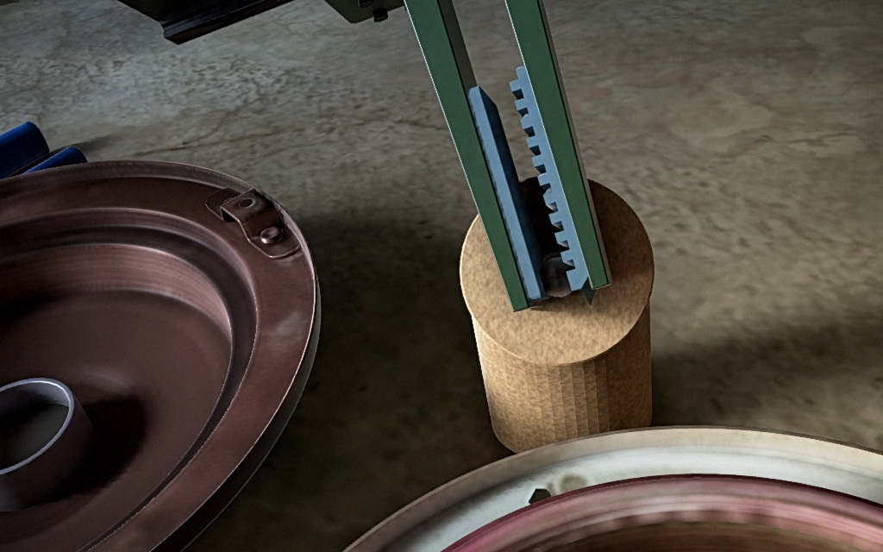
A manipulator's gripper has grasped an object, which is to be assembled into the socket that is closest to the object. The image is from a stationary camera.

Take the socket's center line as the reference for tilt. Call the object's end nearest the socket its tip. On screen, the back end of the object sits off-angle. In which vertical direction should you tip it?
Down
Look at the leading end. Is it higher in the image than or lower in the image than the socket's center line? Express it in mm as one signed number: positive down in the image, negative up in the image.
4.6
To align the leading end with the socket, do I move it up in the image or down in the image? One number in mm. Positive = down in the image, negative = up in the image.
-4.6
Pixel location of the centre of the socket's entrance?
(555, 268)
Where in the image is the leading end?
(561, 287)
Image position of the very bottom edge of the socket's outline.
(555, 285)
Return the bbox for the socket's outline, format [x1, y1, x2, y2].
[538, 252, 572, 285]
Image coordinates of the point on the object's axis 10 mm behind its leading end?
(559, 280)
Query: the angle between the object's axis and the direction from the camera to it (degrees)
9.6
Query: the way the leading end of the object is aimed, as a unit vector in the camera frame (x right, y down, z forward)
[0.18, 0.17, 0.97]
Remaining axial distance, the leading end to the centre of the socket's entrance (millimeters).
Unclear when looking along the axis: about 0 to 8 mm. A look from the side would settle it.
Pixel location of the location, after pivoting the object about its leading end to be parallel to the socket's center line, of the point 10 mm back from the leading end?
(561, 283)
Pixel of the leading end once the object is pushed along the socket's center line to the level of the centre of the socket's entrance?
(561, 288)
